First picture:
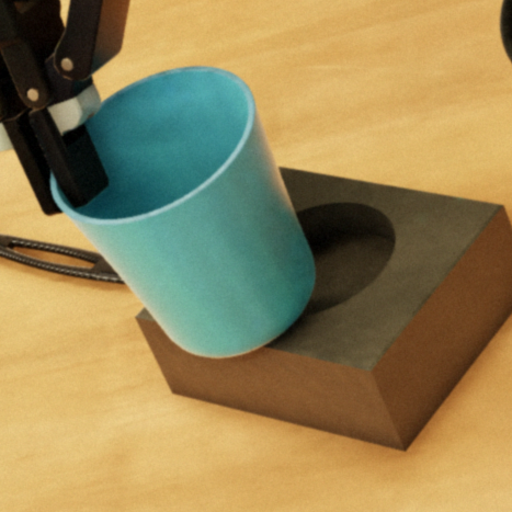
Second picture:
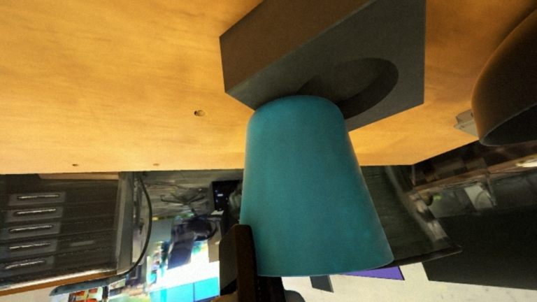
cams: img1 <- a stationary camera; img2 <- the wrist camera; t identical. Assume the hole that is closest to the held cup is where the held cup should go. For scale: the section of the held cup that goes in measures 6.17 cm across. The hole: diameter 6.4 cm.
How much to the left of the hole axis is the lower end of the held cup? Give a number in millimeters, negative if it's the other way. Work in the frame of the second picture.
31.8
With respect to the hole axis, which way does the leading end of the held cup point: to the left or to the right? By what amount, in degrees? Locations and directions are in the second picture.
5.3° right
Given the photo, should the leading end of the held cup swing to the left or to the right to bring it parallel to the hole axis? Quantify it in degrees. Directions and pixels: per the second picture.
5.3° left
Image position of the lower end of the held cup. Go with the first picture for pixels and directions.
(246, 304)
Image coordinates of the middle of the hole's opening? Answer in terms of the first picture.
(313, 259)
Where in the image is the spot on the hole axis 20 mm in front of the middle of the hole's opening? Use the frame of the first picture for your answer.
(295, 218)
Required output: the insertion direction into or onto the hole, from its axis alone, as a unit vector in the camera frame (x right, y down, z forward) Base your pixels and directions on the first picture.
[0.32, 0.78, 0.54]
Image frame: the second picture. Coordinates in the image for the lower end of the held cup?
(292, 117)
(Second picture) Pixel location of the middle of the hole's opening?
(341, 98)
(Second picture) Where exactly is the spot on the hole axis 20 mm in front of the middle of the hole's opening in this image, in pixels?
(351, 126)
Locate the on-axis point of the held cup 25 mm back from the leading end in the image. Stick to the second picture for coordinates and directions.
(297, 153)
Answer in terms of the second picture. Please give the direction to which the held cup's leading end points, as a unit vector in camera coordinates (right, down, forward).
[-0.08, -0.94, 0.33]
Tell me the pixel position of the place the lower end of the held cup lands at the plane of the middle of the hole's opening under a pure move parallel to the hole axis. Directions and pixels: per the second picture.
(291, 113)
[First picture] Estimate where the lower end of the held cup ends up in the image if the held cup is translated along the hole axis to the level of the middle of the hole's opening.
(248, 309)
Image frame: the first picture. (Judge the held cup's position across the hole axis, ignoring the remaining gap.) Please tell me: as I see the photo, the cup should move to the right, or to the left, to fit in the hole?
To the right
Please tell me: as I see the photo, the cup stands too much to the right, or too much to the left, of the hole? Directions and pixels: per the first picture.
Too much to the left
